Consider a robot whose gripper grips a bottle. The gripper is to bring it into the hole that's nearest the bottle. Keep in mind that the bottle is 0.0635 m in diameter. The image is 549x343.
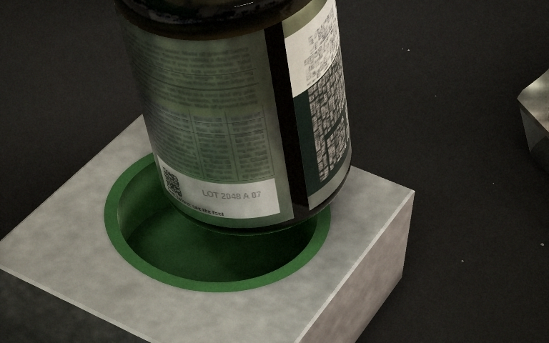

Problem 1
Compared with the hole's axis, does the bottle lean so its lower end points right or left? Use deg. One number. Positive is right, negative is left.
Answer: 9
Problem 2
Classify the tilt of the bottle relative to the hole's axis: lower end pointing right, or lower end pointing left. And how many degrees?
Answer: 9° right
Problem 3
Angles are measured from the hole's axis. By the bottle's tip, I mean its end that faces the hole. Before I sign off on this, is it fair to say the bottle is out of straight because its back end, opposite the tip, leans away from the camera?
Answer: No
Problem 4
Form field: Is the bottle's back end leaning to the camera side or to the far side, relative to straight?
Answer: The back end leans 4° to the camera side.
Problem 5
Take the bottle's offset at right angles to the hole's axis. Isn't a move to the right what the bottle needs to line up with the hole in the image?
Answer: No
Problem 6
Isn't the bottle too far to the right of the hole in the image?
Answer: Yes
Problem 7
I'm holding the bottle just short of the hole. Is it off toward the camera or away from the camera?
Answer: It's off away from the camera.
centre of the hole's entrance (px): [217, 210]
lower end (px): [257, 171]
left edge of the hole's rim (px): [117, 207]
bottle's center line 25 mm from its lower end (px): [246, 115]
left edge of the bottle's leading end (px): [167, 179]
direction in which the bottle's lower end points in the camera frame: [0.12, 0.71, 0.69]
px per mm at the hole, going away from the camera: 2.1
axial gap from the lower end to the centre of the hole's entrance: 5.3 mm
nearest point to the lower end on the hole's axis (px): [218, 198]
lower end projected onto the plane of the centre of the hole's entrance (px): [256, 183]
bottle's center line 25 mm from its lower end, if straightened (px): [259, 111]
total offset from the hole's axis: 18.7 mm
